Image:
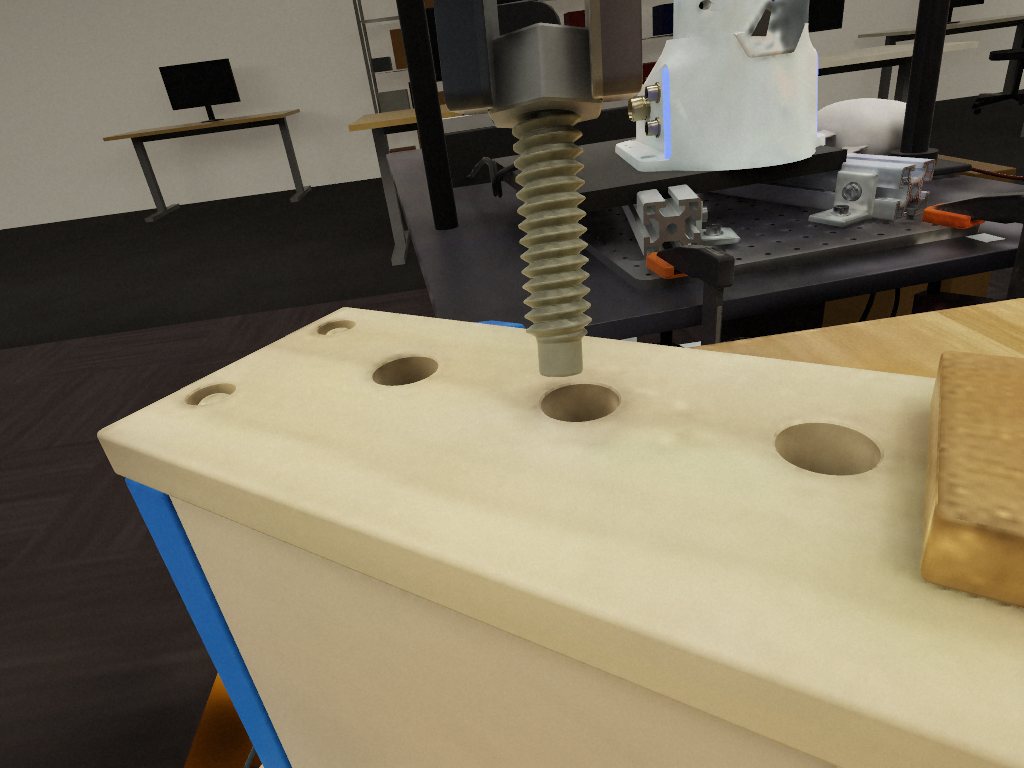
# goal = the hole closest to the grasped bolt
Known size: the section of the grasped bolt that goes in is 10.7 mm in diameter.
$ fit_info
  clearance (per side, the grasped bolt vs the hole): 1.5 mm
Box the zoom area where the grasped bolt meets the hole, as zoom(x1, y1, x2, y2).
zoom(380, 90, 870, 580)
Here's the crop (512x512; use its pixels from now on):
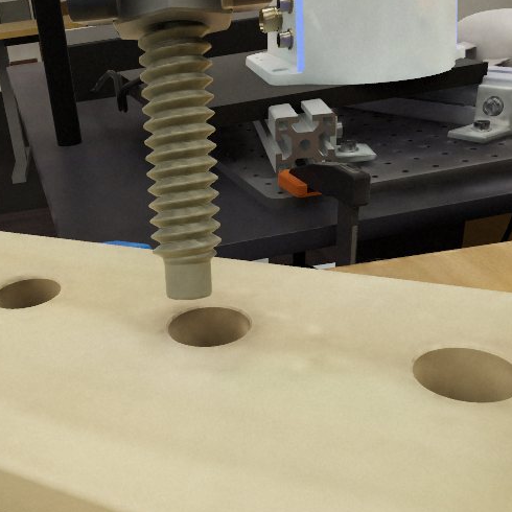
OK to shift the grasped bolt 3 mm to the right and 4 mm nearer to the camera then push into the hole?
Not yet. That move goes the wrong way. Swing the grasped bolt's tail end 17 deg nearer to the camera, pivoting on its bottom. Shift the grasped bolt 3 mm to the right and 4 mm further from the camera. Then push it straight in.
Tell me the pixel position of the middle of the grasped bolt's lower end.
(189, 296)
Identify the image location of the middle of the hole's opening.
(208, 324)
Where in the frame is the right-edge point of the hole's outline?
(250, 321)
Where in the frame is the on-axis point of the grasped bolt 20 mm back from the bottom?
(181, 170)
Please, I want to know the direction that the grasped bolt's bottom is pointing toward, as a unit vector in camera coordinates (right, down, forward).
[0.07, 0.98, 0.17]
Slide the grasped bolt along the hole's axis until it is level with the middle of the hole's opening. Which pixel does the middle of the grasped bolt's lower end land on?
(193, 337)
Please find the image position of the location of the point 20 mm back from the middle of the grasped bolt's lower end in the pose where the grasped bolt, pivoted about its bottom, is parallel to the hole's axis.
(178, 175)
